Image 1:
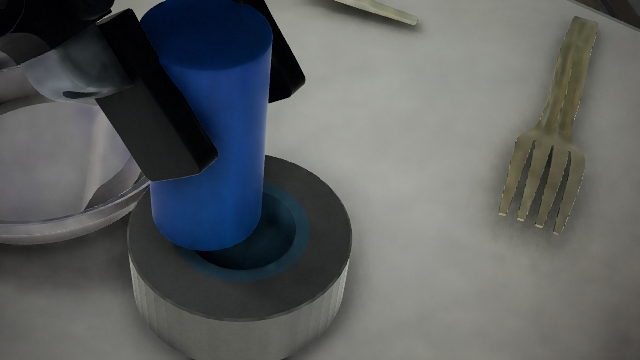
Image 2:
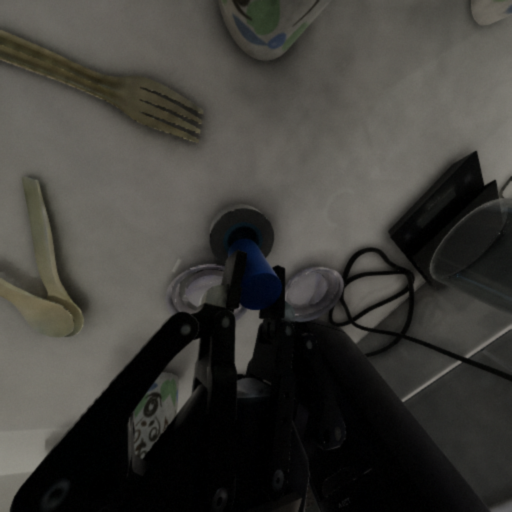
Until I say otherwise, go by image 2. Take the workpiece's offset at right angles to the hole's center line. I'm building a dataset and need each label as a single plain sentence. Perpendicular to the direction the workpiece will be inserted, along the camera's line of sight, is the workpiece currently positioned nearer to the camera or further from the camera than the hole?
It is positioned further from the camera.
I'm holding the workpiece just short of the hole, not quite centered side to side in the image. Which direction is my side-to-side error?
Leftward.
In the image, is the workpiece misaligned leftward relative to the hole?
Yes
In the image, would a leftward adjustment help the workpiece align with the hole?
No
